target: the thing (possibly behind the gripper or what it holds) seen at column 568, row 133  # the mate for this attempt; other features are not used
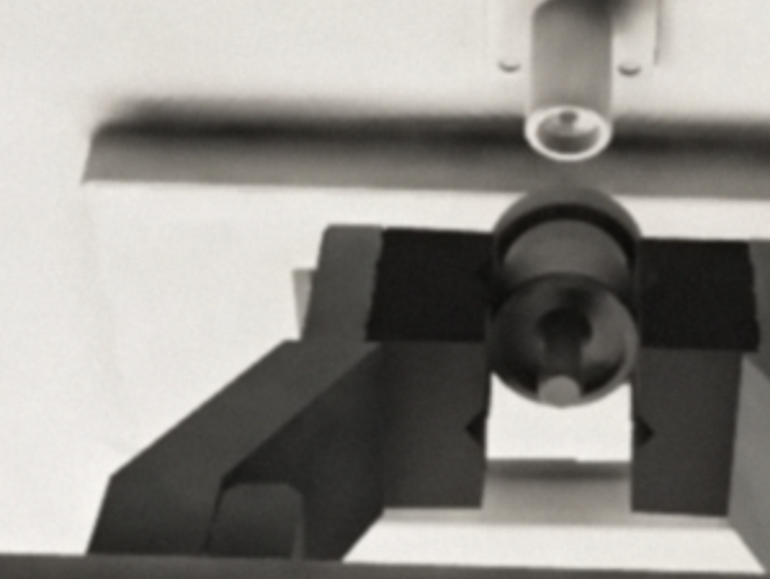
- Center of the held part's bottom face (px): (566, 253)
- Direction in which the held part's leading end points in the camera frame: [-0.02, -0.35, 0.94]
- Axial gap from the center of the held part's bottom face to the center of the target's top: 13 mm
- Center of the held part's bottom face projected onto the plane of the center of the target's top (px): (569, 144)
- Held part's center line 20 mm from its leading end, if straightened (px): (561, 442)
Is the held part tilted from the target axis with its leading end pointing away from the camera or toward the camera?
Away
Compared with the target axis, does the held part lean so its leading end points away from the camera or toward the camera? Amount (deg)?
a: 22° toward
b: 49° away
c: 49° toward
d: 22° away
d
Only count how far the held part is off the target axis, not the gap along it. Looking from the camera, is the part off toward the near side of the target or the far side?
Far side
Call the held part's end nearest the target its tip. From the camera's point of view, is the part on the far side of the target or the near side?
The far side
